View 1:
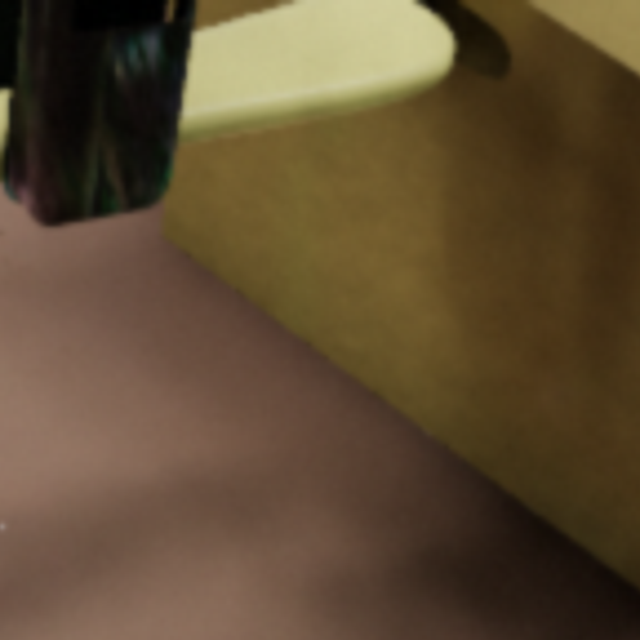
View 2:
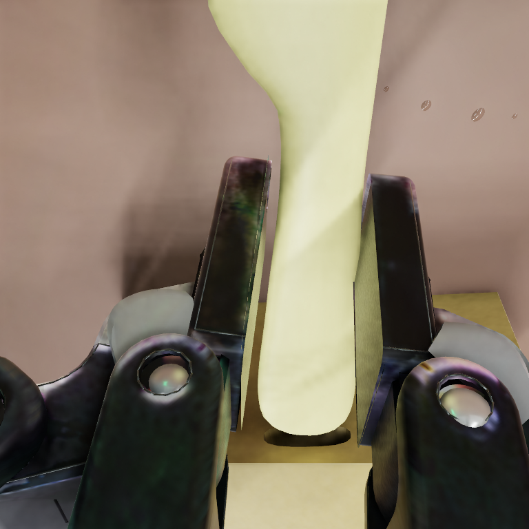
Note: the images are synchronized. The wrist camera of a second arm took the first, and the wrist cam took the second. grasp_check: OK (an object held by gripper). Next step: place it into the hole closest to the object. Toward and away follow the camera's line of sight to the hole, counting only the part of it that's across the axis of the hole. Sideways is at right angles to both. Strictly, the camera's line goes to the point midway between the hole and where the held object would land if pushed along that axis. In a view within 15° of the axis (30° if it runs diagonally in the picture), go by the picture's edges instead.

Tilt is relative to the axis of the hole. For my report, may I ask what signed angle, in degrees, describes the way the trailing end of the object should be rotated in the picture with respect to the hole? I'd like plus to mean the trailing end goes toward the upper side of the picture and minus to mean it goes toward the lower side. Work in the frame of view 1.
-11.0°

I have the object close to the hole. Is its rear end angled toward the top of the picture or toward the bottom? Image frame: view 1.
Top

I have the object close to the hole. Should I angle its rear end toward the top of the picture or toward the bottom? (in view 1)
Bottom

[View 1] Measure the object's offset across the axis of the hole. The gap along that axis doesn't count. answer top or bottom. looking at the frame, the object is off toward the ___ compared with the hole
top

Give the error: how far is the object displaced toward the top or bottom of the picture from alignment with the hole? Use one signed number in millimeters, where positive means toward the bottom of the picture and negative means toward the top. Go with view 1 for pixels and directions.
-1.0 mm

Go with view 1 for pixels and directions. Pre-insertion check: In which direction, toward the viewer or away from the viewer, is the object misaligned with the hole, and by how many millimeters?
Toward the viewer, 1.7 mm

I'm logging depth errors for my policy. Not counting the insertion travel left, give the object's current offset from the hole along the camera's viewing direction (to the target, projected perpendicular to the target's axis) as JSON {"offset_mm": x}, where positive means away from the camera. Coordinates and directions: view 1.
{"offset_mm": -1.7}
